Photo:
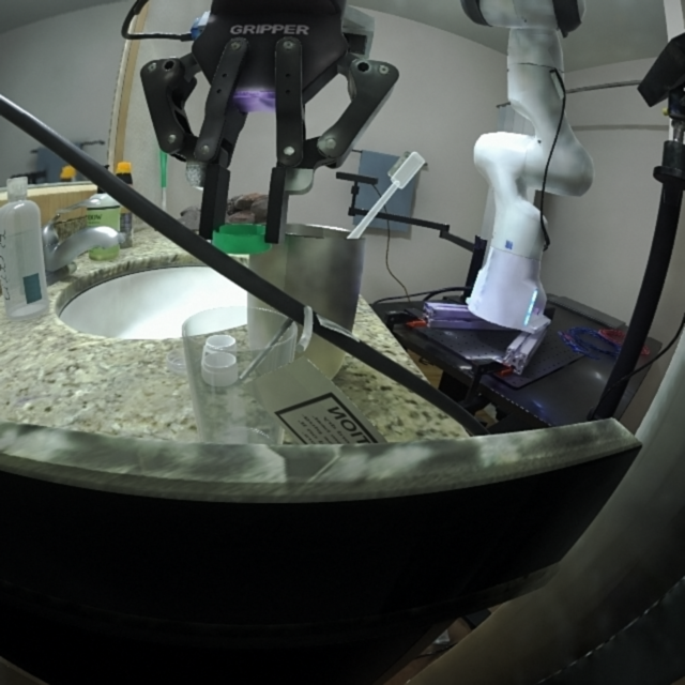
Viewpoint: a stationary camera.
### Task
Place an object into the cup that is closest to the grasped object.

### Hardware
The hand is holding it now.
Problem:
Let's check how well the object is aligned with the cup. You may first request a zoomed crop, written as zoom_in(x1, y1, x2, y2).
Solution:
zoom_in(140, 200, 340, 400)
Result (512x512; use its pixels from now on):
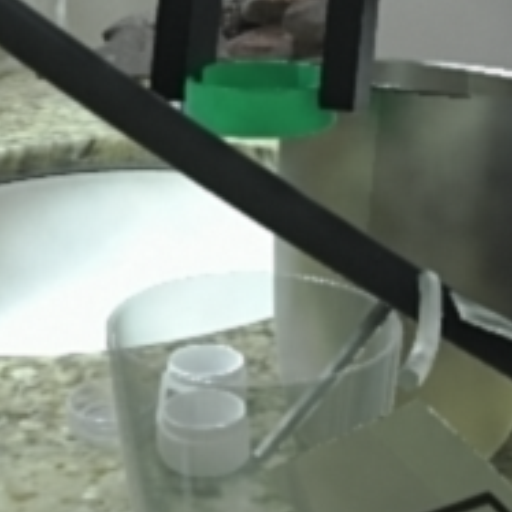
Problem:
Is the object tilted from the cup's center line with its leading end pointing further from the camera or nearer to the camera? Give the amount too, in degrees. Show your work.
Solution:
If it were straight, the object would be seen about 81° from end-on
It's seen about 76° from end-on
Its top leans 81 - 76 = 5° nearer to the camera, so its leading end points further from the camera
Answer: 5 deg further
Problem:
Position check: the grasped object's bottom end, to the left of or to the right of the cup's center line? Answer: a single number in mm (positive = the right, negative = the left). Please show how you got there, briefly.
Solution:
Leading end at [260, 120], cup at [254, 319]
Gap along the axis ≈ 30.0 mm
Pushed straight in, it lands at [254, 263]
Its miss has a component of 1.3 px to the left
Scale that way ≈ 5.16 px/mm
Offset = 1.3 / 5.16 = 0.3 mm
Answer: -0.3
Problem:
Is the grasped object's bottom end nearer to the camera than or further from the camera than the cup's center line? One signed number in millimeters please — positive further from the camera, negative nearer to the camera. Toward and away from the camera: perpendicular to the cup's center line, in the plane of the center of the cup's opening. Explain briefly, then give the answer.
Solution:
Leading end at [260, 120], cup at [254, 319]
Gap along the axis ≈ 30.0 mm
Pushed straight in, it lands at [254, 263]
Its miss has a component of 55.4 px further from the camera
Scale that way ≈ 1.79 px/mm
Offset = 55.4 / 1.79 = 30.9 mm
Answer: 30.9
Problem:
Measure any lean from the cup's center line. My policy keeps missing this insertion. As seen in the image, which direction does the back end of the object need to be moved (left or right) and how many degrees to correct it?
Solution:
Right, 2 degrees
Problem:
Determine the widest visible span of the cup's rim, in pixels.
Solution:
279
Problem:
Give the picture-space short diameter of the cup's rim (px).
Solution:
107
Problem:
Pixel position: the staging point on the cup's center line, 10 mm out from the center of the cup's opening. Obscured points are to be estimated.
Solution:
[255, 265]
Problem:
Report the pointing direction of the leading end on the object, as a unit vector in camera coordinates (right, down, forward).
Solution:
[-0.12, 0.87, 0.48]
